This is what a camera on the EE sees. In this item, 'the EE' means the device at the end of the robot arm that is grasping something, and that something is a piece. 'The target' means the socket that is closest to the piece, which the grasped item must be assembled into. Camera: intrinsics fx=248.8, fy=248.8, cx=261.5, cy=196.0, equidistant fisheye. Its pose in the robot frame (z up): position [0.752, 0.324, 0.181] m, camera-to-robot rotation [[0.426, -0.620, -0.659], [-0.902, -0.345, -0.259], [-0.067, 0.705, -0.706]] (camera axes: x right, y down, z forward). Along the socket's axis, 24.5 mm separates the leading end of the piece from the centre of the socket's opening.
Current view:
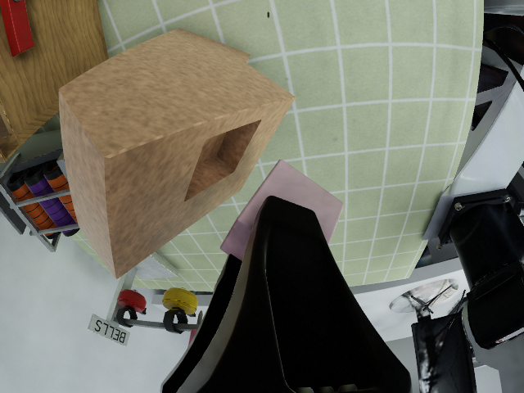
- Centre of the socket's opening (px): (222,159)
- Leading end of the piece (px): (248,205)
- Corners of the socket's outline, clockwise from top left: (205,139), (262,119), (233,172), (183,202)
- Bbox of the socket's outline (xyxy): [183, 119, 262, 202]
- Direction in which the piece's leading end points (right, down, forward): [-0.82, -0.57, 0.00]
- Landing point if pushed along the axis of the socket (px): (208,168)
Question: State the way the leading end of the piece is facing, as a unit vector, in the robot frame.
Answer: [0.00, 0.94, -0.35]
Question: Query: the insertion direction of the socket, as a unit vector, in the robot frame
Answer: [0.00, 0.86, -0.52]
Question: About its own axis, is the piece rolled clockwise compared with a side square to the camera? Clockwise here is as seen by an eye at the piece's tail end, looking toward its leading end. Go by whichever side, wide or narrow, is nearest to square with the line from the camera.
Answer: Yes
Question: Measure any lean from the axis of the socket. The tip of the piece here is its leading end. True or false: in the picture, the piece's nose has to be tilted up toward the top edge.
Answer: True
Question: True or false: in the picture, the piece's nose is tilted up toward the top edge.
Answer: False
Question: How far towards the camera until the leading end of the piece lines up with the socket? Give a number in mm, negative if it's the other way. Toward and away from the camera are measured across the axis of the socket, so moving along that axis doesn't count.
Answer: -6
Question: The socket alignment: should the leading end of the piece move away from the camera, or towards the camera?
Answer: Away
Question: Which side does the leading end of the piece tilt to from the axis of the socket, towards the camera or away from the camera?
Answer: Towards
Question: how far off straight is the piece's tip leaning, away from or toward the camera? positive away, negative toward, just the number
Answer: -8°
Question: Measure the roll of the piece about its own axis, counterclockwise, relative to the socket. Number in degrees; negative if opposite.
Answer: 13
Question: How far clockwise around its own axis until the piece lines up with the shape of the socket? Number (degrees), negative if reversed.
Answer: 13
